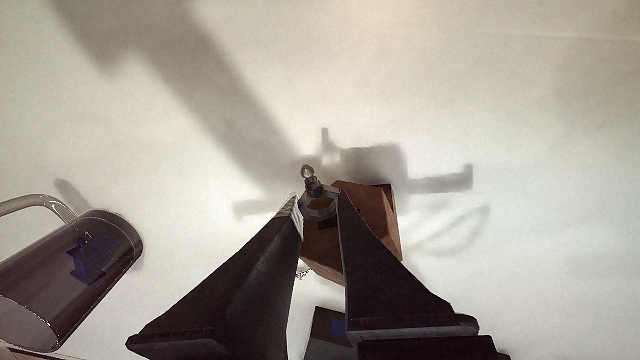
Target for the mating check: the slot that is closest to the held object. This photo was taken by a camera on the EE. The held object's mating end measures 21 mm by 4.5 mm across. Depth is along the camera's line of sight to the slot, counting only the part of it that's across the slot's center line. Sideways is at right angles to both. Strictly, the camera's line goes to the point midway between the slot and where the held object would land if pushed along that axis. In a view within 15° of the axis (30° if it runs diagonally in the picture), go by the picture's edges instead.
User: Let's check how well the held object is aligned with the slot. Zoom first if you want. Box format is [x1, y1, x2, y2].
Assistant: [240, 130, 380, 270]
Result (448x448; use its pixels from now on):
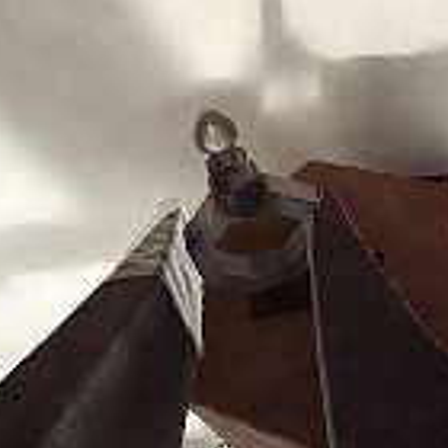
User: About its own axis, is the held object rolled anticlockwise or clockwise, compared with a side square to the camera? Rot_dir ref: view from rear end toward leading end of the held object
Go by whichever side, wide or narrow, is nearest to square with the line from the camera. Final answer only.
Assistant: Clockwise
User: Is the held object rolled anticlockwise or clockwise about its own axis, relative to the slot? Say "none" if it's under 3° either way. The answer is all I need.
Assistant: Anticlockwise
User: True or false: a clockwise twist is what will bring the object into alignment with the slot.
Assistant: True
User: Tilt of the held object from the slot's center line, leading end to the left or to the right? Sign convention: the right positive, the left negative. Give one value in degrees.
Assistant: -9
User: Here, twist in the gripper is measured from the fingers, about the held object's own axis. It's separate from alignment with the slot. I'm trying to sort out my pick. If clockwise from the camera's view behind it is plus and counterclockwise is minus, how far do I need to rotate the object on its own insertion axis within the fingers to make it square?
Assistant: 13°
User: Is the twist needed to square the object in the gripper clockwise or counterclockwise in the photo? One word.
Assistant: clockwise
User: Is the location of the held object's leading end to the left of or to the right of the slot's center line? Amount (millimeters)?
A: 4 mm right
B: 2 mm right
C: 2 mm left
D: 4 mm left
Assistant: D
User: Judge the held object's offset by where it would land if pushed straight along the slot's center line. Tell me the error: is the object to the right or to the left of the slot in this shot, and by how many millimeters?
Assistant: To the left, 4 millimeters
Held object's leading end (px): [274, 275]
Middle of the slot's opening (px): [315, 287]
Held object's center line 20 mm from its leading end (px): [241, 195]
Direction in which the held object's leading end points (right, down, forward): [0.26, 0.67, 0.70]
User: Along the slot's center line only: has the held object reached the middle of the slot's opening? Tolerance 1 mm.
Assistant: No
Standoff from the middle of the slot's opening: 7 mm
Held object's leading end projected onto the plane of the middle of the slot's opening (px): [291, 298]
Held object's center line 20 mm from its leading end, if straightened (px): [219, 202]
